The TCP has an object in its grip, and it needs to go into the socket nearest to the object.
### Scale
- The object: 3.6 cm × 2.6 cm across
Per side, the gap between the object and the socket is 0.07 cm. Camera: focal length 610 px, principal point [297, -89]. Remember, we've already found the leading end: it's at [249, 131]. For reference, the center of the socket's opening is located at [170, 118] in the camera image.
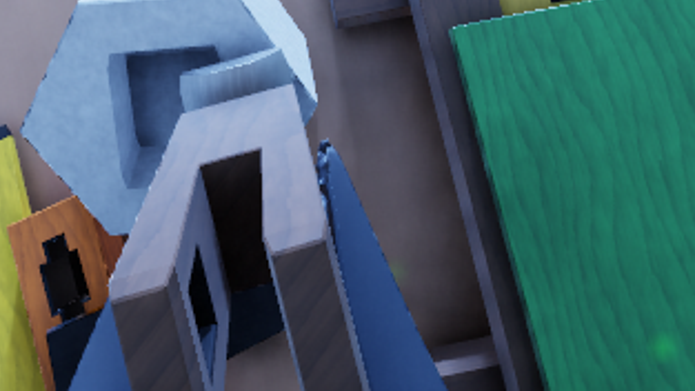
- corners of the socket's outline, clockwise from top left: [105, 53], [218, 44], [231, 179], [123, 189]
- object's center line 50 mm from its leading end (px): [245, 230]
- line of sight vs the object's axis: 17°
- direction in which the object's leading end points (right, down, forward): [-0.07, 0.04, 1.00]
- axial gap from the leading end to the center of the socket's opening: 6 mm
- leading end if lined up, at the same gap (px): [166, 133]
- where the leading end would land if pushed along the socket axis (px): [249, 117]

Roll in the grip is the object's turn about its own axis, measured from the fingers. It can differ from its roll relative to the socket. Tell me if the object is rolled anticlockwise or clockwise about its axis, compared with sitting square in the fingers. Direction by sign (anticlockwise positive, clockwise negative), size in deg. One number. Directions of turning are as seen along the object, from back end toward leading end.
+13

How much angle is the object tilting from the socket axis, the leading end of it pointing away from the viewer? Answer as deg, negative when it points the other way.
+14

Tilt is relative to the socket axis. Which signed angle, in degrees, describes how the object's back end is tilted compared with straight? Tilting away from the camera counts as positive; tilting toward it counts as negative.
-14°

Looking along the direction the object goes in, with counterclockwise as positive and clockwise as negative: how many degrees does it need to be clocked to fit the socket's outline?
-10°

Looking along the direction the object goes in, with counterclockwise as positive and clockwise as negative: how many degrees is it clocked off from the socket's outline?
10°

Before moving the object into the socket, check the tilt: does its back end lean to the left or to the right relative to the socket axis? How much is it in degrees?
left, 2°

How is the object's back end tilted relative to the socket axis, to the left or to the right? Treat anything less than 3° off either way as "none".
none

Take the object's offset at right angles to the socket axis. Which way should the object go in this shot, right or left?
It should go left.
